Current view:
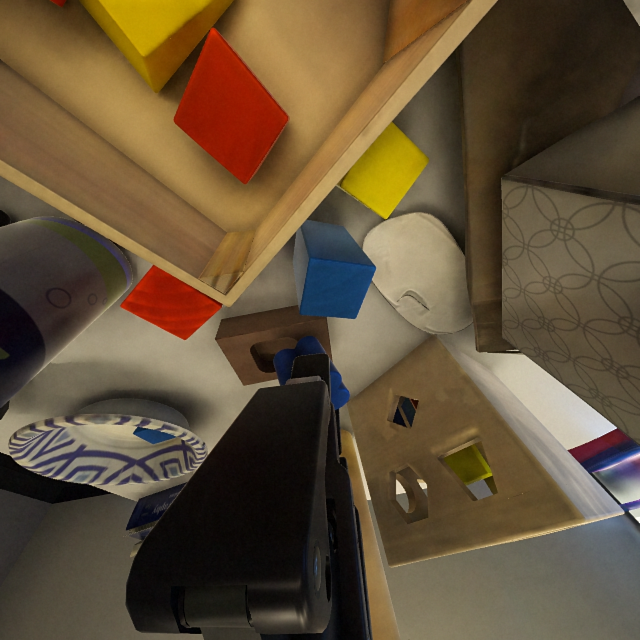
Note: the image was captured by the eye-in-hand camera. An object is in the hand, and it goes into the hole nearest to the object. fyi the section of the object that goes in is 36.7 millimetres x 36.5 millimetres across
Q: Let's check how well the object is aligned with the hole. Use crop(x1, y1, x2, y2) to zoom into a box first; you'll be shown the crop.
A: crop(230, 270, 420, 460)
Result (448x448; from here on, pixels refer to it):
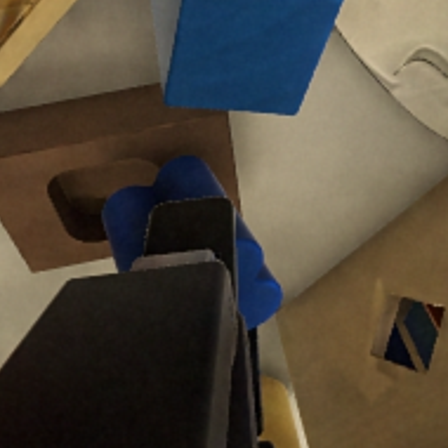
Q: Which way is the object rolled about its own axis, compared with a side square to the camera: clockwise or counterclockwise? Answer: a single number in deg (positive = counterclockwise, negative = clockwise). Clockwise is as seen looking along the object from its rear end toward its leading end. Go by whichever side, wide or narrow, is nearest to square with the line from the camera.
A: 3
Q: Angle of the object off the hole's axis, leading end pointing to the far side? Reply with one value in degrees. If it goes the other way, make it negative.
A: 12
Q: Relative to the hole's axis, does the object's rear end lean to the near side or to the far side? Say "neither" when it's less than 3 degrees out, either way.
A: Near side
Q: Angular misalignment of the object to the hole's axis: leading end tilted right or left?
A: Left
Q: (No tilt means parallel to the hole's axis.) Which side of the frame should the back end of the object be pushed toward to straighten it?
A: Left
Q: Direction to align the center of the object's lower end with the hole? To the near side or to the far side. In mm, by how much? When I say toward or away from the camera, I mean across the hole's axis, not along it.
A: Far side, 6 mm
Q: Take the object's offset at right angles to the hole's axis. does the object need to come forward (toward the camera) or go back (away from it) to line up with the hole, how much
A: back, 6 mm
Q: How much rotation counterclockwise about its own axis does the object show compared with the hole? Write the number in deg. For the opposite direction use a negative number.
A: 12
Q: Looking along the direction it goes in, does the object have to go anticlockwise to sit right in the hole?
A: No
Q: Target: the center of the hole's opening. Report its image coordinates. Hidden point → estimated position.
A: (112, 203)
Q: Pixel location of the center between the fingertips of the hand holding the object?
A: (204, 258)
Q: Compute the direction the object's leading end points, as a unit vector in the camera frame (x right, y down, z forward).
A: [-0.37, -0.43, 0.82]
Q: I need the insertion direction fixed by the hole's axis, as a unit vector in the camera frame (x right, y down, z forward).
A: [-0.14, -0.62, 0.77]
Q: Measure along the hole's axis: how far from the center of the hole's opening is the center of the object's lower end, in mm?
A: 11 mm
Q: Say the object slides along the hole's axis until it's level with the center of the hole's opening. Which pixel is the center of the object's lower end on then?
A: (165, 188)
